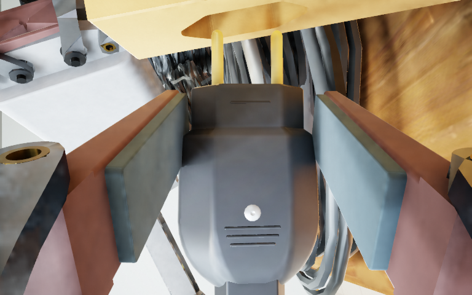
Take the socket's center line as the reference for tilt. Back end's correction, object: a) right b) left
a
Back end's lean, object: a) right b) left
b
